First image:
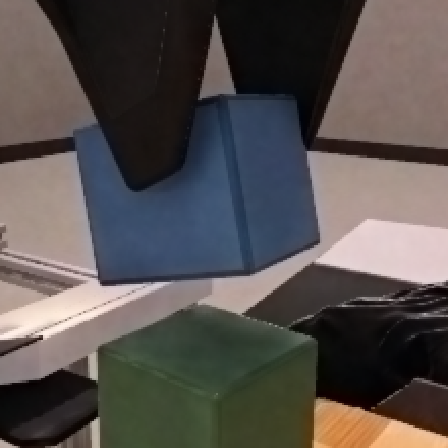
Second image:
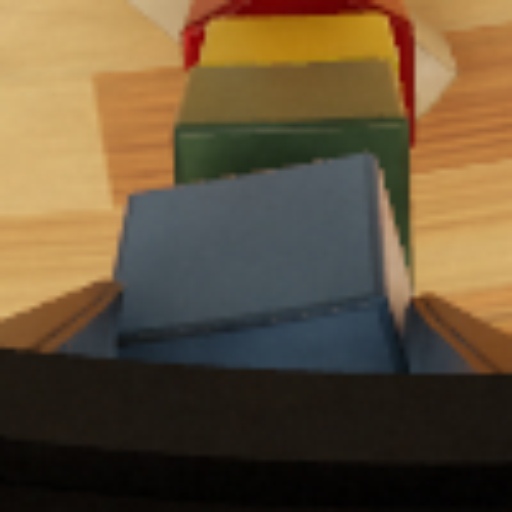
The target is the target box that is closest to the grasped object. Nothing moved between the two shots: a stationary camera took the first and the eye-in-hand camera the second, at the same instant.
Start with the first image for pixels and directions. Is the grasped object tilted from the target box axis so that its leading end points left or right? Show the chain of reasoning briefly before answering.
Leading end at (214, 265)
20 mm back along its center line: (195, 153)
If it were straight, that would be at (214, 153)
The difference has a component of 19.3 px left
At about 5.75 px/mm, that's 19.3 / 5.75 = 3.4 mm
Its tail end leans asin(3.4 / 20) = 10° that way, so its leading end points right
=> Right

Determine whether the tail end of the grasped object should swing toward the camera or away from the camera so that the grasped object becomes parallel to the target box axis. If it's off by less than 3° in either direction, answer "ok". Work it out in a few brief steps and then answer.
If it were straight, the grasped object would be seen about 72° from end-on
It's seen about 82° from end-on
Its tail end leans 82 - 72 = 10° away from the camera, so its leading end points toward the camera
=> Toward

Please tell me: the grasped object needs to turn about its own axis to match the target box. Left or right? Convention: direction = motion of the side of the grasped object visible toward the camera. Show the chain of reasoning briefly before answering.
Across its leading end, its midline runs from (145, 271) to (291, 258)
Matched to the target box, that would run from (156, 268) to (282, 262)
So it's rolled about 11° right
=> Left

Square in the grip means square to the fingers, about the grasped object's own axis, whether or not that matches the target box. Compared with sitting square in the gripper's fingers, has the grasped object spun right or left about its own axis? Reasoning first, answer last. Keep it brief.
Across its leading end, its midline runs from (145, 271) to (291, 258)
Square in the fingers, that would run from (160, 266) to (277, 264)
So it's rolled about 16° right
=> Right
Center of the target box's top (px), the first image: (209, 341)
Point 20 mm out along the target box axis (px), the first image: (210, 233)
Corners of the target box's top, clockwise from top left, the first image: (95, 344), (204, 300), (320, 337), (216, 395)
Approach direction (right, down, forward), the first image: [-0.01, 0.97, 0.22]
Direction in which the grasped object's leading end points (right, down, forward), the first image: [0.16, 0.99, 0.05]
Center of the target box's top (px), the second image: (293, 228)
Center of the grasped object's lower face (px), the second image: (280, 273)
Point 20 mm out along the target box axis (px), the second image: (294, 291)
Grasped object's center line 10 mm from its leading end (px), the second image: (279, 326)
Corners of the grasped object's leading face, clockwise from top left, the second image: (124, 190), (375, 147), (428, 346), (193, 384)
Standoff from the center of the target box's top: 13.7 mm
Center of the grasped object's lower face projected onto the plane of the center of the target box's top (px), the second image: (280, 231)
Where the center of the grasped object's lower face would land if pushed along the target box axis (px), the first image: (213, 337)
